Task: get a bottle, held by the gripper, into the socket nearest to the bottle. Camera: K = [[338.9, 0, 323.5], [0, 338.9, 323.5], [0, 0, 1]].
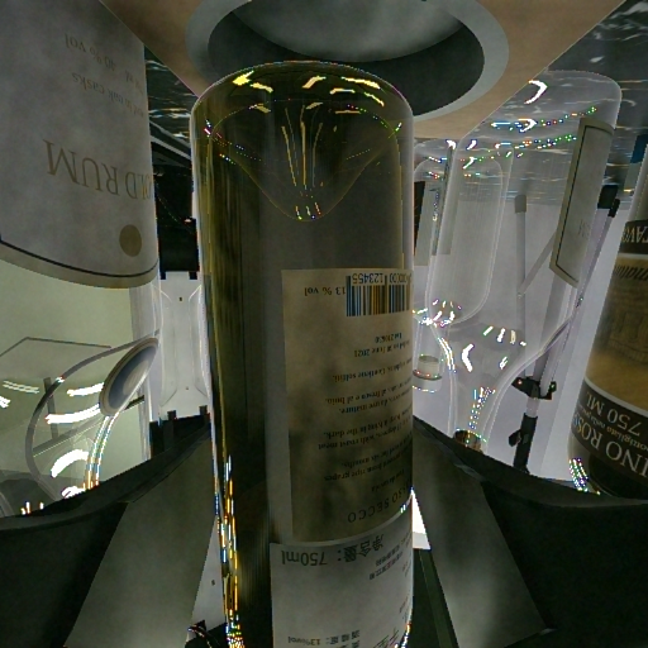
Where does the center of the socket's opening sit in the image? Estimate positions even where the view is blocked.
x=343, y=79
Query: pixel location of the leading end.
x=303, y=124
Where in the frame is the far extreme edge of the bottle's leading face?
x=306, y=161
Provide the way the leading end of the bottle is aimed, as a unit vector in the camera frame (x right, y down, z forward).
[-0.03, -0.99, -0.11]
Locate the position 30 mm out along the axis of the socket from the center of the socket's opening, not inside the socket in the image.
x=336, y=183
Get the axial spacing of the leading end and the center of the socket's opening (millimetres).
9 mm
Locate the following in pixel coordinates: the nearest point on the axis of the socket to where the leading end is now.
x=341, y=112
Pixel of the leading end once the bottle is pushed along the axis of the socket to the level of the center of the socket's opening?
x=304, y=95
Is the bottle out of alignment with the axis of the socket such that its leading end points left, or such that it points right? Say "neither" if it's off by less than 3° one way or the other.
left
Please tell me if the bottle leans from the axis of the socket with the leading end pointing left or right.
left
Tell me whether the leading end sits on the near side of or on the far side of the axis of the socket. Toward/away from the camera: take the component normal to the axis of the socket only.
far side
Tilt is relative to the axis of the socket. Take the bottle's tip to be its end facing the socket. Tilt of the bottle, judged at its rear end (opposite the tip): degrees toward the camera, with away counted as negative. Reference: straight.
8°
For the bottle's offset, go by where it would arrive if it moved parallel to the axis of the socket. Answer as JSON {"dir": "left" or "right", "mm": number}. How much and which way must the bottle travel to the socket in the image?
{"dir": "right", "mm": 13}
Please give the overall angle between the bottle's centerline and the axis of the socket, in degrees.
10°
